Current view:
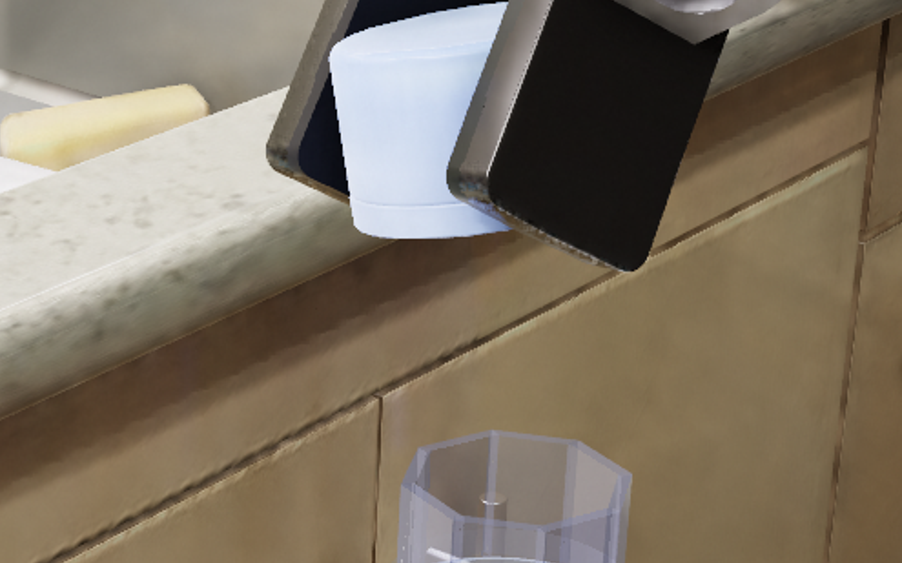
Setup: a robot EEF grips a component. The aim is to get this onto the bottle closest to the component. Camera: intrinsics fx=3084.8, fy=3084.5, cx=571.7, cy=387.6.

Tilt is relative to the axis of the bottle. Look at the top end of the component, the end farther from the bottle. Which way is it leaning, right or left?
Left
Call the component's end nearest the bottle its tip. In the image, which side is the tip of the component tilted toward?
Right
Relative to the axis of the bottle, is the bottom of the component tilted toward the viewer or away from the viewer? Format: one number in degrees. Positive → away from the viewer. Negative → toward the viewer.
-9
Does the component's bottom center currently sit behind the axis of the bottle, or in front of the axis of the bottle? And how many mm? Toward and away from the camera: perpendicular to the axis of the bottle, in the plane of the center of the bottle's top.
Behind, 5 mm
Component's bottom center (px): [499, 202]
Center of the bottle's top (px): [517, 479]
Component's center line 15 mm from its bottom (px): [476, 58]
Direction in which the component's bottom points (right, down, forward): [0.15, 0.96, 0.25]
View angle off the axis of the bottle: 65°
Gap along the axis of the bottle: 29 mm
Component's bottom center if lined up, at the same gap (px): [535, 222]
